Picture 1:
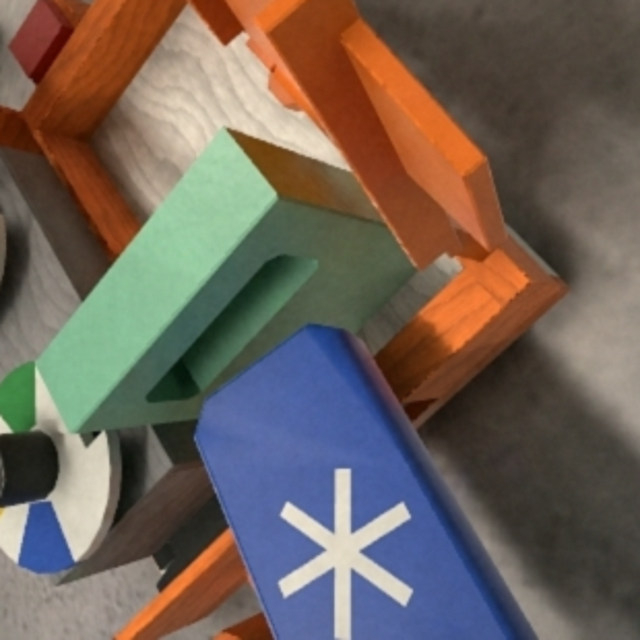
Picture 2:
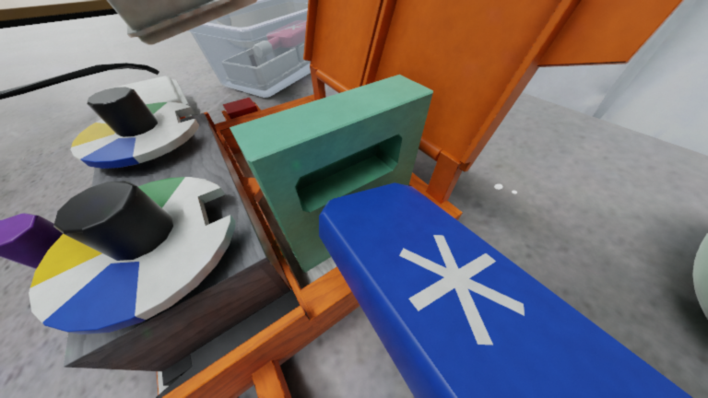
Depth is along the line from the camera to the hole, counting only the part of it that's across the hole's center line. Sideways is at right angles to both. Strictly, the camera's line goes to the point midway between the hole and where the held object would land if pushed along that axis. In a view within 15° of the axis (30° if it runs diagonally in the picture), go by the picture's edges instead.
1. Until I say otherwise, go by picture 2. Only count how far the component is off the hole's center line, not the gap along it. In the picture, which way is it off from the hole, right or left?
left
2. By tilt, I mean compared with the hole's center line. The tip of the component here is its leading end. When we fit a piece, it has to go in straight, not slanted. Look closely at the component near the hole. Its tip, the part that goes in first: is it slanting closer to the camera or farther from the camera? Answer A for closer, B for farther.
B
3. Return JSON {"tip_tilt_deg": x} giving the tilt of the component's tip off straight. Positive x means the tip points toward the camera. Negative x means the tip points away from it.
{"tip_tilt_deg": -9}
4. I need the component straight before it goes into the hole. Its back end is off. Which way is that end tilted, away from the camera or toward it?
Toward the camera.
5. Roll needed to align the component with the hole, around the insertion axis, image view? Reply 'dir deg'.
ccw 12
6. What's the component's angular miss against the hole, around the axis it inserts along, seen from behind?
12 degrees clockwise
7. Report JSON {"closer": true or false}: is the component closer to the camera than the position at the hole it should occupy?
{"closer": false}
